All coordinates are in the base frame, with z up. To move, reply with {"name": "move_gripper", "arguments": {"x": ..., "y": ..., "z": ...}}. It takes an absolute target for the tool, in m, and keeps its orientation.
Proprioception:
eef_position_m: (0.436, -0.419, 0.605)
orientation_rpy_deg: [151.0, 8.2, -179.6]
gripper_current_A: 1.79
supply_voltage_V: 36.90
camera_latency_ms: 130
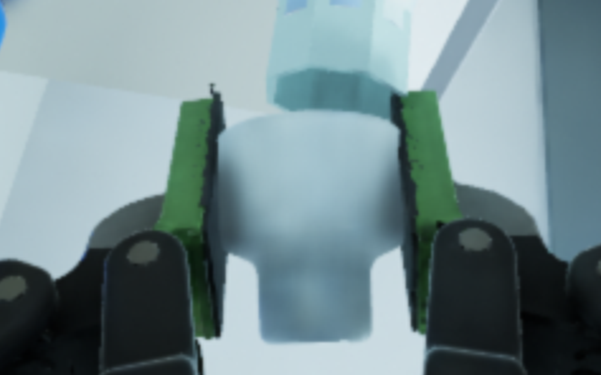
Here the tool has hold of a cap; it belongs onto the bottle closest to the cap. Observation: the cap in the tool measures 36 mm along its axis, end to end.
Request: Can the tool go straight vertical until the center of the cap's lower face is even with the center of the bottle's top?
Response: {"name": "move_gripper", "arguments": {"x": 0.436, "y": -0.419, "z": 0.596}}
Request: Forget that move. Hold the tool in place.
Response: {"name": "move_gripper", "arguments": {"x": 0.436, "y": -0.419, "z": 0.605}}
